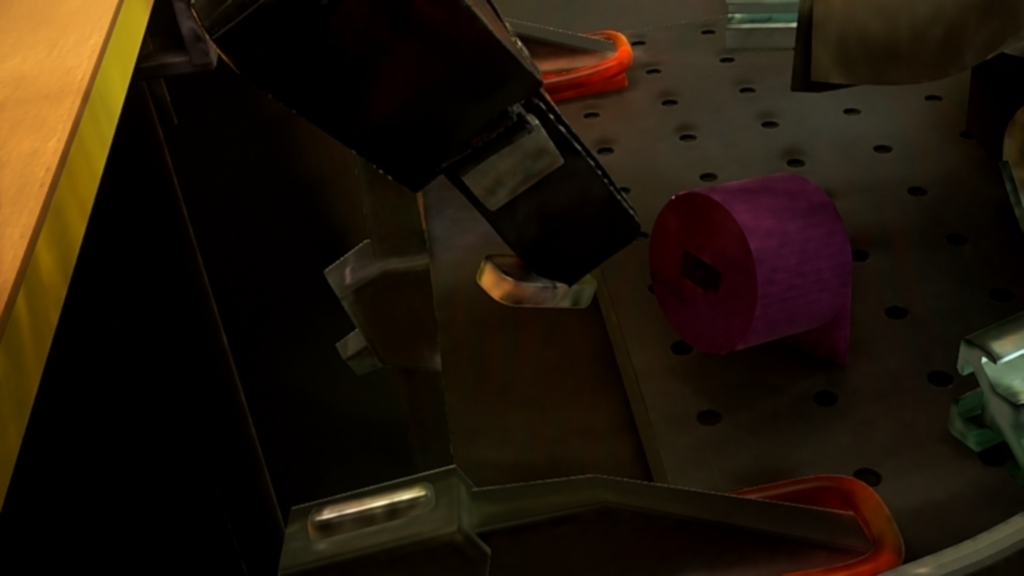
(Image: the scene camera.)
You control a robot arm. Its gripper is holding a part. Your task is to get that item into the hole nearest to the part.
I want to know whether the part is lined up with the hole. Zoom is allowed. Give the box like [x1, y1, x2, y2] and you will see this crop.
[340, 30, 750, 440]
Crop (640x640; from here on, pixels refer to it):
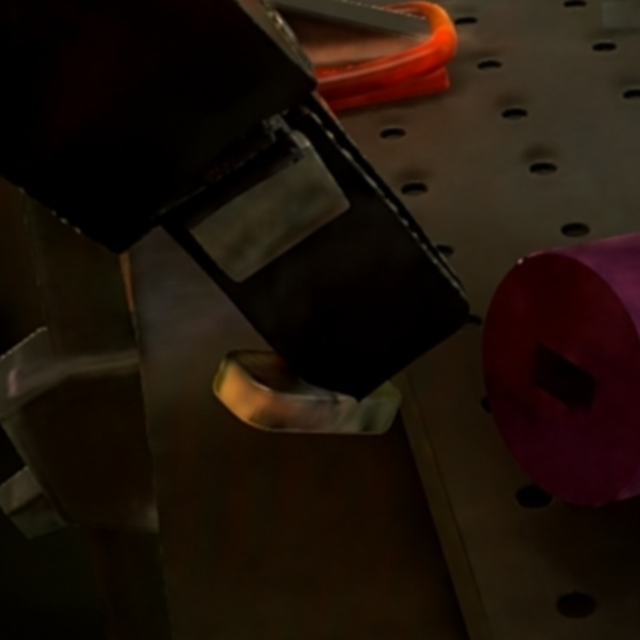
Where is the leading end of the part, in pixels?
(379, 395)
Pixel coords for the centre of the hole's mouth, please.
(562, 379)
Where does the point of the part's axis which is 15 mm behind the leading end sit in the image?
(296, 391)
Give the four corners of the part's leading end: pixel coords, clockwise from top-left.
(365, 358), (410, 398), (393, 433), (349, 393)
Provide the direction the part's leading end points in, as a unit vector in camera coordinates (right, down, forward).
[0.74, 0.03, 0.68]
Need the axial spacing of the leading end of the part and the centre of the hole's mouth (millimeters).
27.2
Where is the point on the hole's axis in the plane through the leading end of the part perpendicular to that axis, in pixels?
(401, 418)
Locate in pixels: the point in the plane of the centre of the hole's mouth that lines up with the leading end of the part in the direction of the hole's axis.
(539, 359)
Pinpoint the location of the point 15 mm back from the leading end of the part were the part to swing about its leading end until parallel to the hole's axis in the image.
(283, 417)
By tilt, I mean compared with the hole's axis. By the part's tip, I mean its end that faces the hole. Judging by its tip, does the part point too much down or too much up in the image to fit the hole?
down
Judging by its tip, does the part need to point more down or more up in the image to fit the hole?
up
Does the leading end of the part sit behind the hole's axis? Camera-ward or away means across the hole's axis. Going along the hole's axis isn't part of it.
Yes
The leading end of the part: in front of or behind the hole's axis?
Behind
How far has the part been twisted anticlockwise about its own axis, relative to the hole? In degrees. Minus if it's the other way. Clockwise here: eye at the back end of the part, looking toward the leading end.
-7
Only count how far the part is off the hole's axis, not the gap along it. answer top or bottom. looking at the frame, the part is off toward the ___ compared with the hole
top
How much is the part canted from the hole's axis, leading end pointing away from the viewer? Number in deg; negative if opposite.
13
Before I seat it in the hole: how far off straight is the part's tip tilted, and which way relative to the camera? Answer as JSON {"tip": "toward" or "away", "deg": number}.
{"tip": "away", "deg": 13}
